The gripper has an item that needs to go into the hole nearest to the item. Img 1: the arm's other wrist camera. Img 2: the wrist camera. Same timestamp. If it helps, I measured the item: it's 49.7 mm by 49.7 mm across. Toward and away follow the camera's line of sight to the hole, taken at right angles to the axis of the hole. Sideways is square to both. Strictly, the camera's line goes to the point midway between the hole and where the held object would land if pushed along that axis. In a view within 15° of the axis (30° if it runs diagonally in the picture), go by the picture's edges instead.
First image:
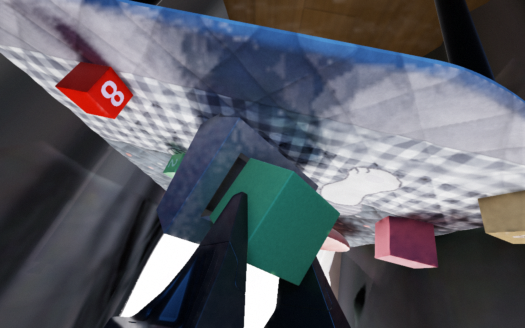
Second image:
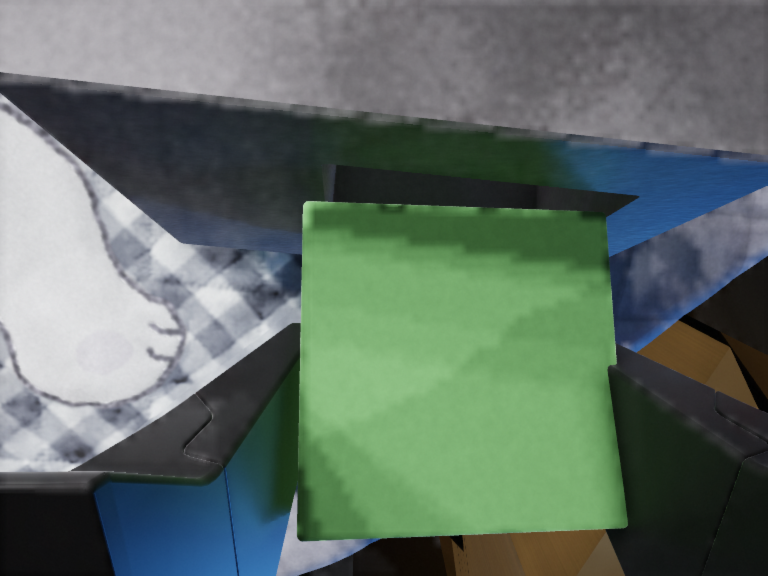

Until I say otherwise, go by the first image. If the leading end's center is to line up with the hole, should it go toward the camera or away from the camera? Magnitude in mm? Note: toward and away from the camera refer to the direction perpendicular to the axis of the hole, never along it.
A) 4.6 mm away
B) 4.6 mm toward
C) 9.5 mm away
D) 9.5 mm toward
B
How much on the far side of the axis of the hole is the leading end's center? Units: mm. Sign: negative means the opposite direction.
4.6
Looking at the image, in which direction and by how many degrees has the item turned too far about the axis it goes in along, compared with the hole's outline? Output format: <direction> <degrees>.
clockwise 3
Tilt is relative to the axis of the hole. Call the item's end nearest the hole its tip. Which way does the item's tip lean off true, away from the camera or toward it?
Away
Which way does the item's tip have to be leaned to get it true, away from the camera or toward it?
Toward
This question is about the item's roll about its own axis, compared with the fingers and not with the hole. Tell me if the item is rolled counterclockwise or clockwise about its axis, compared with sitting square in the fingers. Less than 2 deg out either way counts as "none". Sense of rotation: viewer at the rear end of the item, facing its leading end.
clockwise
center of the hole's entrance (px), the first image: (247,198)
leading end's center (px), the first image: (254,202)
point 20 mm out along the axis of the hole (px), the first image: (261,208)
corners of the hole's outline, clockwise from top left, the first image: (240,152), (284,184), (252,238), (200,216)
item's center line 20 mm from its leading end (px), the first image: (268,212)
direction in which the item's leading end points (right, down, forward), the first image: [-0.49, -0.16, 0.86]
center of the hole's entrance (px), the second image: (452,223)
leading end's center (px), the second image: (428,242)
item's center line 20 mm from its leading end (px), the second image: (430,341)
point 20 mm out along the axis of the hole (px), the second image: (446,321)
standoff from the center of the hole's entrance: 4.4 mm
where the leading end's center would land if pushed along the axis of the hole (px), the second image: (429,221)
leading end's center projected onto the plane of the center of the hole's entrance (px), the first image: (251,200)
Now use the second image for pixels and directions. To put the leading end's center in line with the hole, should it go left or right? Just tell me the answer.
right
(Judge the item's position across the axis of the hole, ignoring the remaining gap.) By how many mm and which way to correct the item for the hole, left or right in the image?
4.6 mm right
